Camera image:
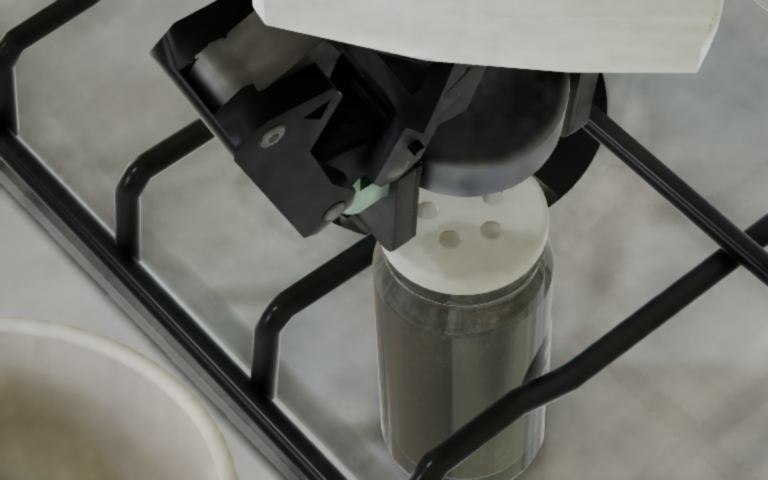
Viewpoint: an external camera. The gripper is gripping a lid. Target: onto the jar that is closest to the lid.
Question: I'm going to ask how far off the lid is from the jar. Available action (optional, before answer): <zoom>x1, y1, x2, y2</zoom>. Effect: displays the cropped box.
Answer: <zoom>280, 0, 650, 370</zoom>
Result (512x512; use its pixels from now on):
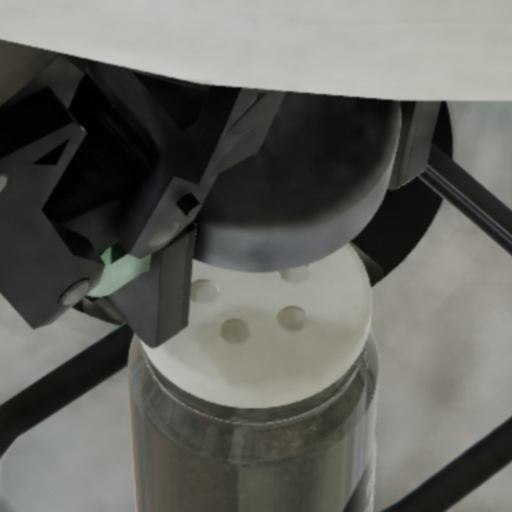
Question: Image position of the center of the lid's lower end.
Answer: (253, 151)
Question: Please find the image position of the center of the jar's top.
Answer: (253, 292)
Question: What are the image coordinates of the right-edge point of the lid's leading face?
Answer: (392, 155)
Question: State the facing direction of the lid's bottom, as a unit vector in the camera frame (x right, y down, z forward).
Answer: [-0.04, 0.45, 0.89]
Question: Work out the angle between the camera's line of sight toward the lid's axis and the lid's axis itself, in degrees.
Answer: 30 deg
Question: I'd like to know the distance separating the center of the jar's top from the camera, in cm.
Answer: 53.4 cm
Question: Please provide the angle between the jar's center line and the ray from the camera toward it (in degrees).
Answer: 37 deg
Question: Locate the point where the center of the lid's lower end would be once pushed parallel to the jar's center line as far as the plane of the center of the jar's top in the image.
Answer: (254, 291)
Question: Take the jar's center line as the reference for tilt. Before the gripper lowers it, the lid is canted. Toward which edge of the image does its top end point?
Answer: Right
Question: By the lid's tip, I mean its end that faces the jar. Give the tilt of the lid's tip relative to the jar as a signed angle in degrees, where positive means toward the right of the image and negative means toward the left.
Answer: -4°
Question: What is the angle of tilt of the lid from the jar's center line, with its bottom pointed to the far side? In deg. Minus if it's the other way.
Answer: 9
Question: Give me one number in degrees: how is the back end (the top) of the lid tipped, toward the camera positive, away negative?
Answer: +9°
